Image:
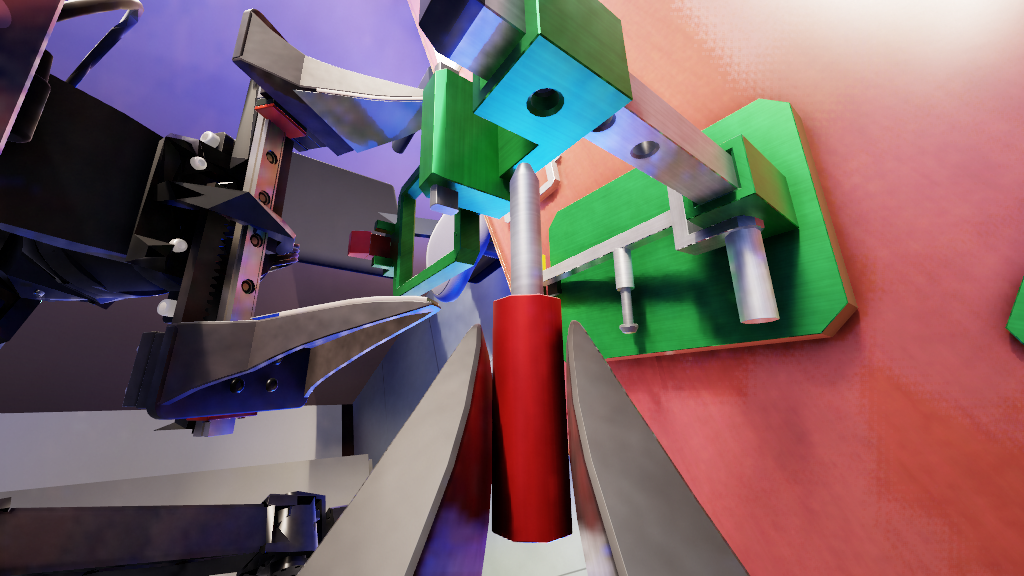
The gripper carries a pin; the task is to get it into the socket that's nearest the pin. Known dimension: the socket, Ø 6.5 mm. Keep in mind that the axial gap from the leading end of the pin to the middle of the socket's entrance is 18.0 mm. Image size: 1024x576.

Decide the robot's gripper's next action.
Move the pin 5 mm to the right and 3 mm further from the camera. Then push it straight in.

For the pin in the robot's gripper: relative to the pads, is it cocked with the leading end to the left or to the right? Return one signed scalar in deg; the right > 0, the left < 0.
0
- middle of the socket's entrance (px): [545, 102]
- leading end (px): [524, 165]
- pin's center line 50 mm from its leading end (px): [530, 425]
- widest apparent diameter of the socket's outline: 31 px
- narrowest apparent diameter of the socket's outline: 23 px
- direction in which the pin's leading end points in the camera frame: [-0.01, -0.96, 0.29]
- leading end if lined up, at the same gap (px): [550, 172]
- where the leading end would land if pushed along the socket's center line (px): [520, 94]
